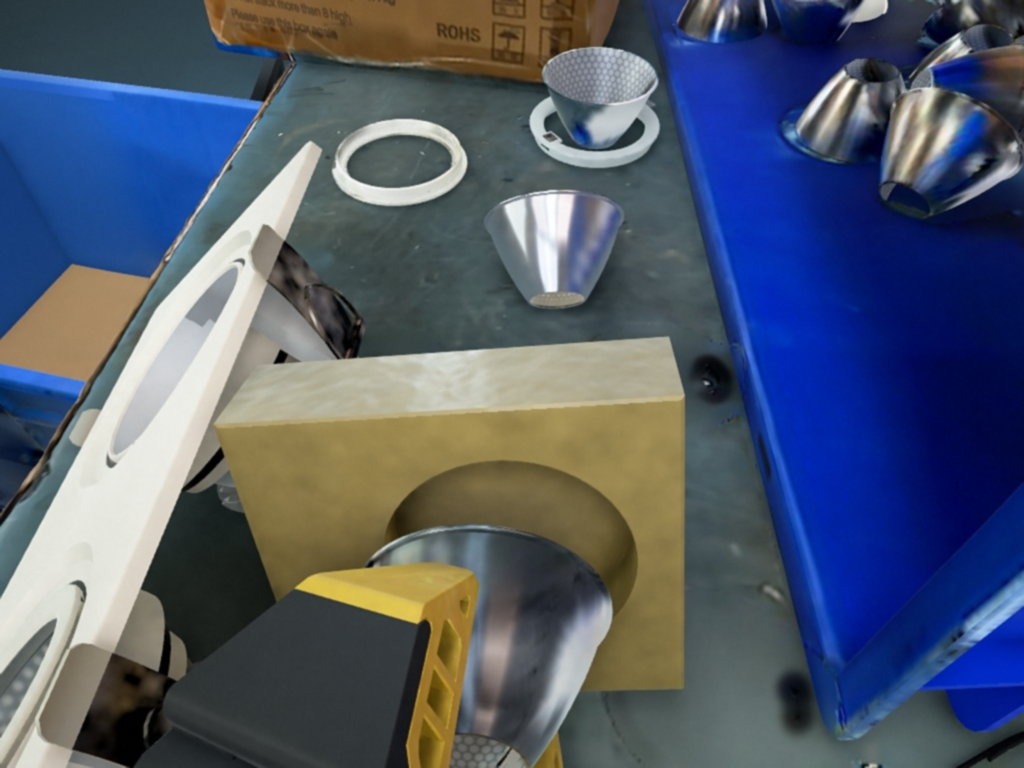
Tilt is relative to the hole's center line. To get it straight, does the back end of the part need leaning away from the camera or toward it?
Toward the camera
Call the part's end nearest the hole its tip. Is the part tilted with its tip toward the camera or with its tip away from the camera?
It's tilted 9° with its tip toward the camera.
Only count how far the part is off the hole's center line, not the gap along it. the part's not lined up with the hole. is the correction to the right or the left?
to the right
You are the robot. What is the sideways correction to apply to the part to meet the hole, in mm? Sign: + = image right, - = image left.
+6.3 mm
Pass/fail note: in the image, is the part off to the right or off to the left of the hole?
Off to the left
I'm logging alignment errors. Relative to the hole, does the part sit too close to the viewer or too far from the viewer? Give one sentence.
It sits too far from the viewer.
